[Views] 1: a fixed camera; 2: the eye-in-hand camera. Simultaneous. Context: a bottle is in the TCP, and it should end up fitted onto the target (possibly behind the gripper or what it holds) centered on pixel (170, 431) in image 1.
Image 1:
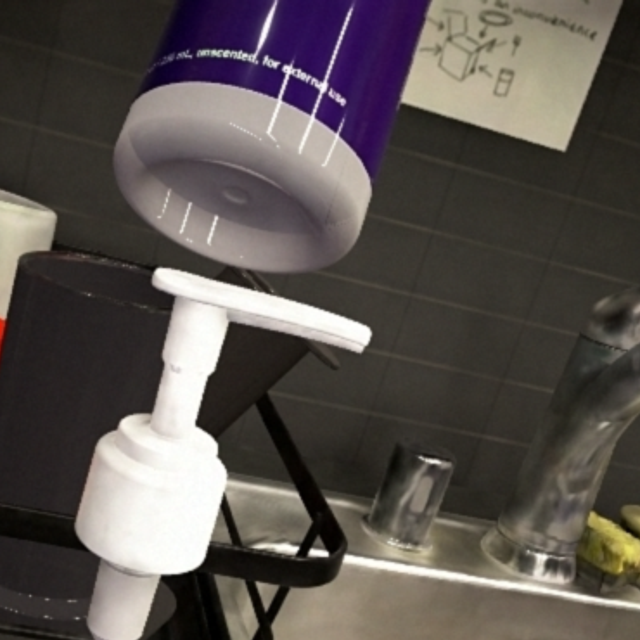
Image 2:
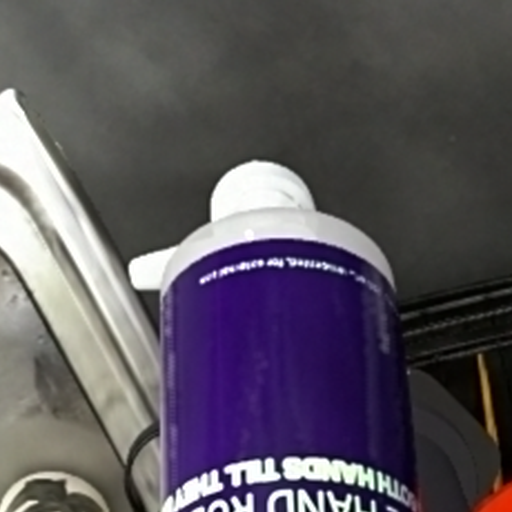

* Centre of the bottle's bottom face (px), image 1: [227, 219]
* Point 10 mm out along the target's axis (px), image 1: [183, 384]
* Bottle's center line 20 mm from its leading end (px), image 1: [260, 127]
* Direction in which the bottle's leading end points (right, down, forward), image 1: [-0.31, 0.91, -0.26]
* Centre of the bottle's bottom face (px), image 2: [276, 275]
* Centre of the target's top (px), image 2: [266, 229]
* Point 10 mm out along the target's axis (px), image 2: [267, 237]
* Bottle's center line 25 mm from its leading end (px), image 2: [283, 370]
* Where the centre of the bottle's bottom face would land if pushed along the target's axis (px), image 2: [267, 231]
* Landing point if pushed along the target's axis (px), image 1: [169, 430]
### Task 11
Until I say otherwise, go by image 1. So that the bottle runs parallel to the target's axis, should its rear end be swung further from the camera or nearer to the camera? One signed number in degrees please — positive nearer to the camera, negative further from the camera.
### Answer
33
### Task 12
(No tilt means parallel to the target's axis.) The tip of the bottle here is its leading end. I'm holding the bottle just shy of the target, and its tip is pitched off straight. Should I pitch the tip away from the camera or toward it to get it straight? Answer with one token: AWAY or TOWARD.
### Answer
AWAY
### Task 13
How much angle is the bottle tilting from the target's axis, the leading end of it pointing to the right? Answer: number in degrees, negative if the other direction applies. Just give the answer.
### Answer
-4
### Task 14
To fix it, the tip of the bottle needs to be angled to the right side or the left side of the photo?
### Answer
It needs to be angled to the right side.
